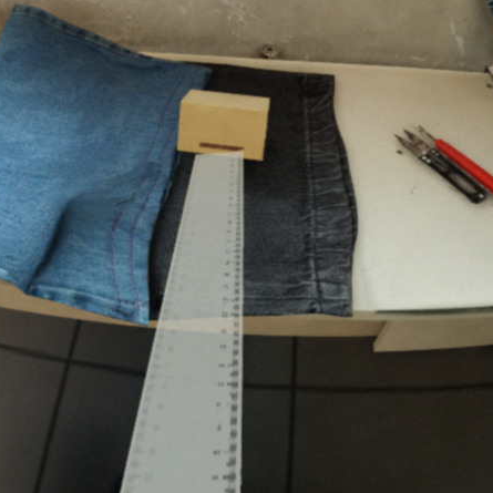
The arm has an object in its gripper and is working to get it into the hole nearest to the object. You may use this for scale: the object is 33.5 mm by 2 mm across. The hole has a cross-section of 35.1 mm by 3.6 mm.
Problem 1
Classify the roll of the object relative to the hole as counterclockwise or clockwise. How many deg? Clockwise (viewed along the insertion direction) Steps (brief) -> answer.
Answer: Across its leading end, its midline runs from [196, 155] to [243, 152]
Matched to the hole, that would run from [195, 152] to [243, 156]
So it's rolled about 10° counterclockwise
Answer: 10° counterclockwise
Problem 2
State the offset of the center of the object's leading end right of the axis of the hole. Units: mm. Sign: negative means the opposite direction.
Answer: +0.6
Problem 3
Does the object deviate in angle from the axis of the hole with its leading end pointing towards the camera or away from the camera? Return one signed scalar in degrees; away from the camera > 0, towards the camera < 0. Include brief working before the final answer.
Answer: If it were straight, the object would be seen about 19° from end-on
It's seen about 21° from end-on
Its tail end leans 21 - 19 = 2° away from the camera, so its leading end points towards the camera
Answer: -2
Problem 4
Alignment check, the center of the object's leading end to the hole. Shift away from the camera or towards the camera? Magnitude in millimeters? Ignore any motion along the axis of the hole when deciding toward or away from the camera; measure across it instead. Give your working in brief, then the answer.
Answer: Leading end at [219, 154], hole at [221, 147]
Gap along the axis ≈ 35.4 mm
Pushed straight in, it lands at [224, 140]
Its miss has a component of 7.5 px towards the camera
Scale that way ≈ 1.23 px/mm
Offset = 7.5 / 1.23 = 6.1 mm
Answer: 6.1 mm away
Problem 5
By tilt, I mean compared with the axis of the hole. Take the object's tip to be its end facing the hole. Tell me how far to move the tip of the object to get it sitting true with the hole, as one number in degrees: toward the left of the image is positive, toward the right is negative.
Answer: -5°
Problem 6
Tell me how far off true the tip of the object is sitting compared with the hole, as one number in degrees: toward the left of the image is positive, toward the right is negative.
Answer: 5°
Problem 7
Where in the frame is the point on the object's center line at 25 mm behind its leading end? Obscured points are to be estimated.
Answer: [218, 167]
